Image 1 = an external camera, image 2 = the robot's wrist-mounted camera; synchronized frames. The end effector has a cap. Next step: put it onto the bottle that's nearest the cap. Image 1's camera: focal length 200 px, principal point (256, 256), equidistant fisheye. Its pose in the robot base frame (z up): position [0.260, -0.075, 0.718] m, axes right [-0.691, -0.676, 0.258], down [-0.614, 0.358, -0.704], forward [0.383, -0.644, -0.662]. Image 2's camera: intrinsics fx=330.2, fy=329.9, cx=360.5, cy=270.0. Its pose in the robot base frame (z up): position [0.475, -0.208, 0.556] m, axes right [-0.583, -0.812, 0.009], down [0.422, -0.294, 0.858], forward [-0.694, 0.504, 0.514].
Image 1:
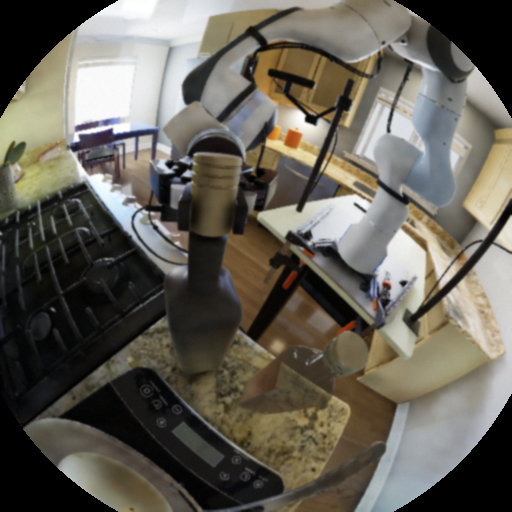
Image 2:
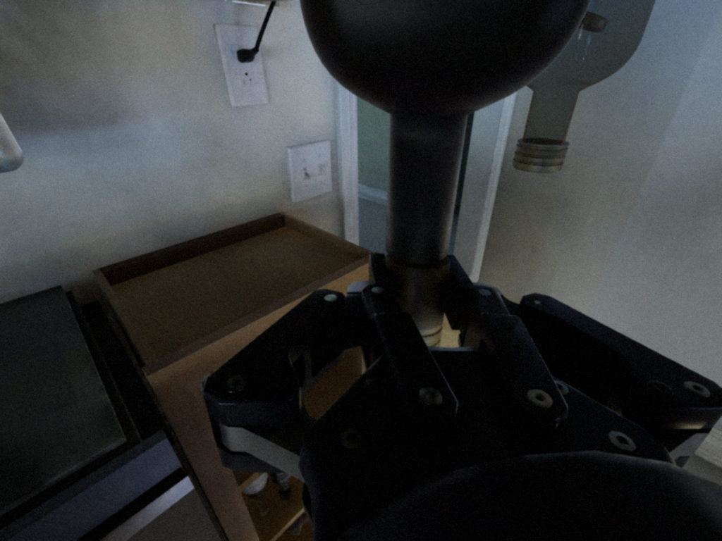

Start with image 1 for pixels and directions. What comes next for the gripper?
Tilt the cap's back end 4° right and 11° to the near side, pivoting on its leading end. Move the cap 0.8 mm left and 0.6 mm to the near side. Then push it straight on.
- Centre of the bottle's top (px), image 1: (208, 232)
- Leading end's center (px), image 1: (210, 227)
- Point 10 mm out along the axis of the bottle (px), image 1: (210, 221)
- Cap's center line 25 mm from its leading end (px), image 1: (213, 193)
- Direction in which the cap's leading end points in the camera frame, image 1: [-0.17, 0.83, 0.53]
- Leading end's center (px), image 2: (417, 257)
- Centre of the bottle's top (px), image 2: (416, 248)
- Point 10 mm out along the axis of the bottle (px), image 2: (414, 267)
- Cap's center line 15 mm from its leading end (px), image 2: (414, 287)
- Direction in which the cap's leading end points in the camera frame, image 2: [0.04, -0.94, -0.33]
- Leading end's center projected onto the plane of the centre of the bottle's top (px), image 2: (418, 249)
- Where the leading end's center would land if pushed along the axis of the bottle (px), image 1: (209, 232)
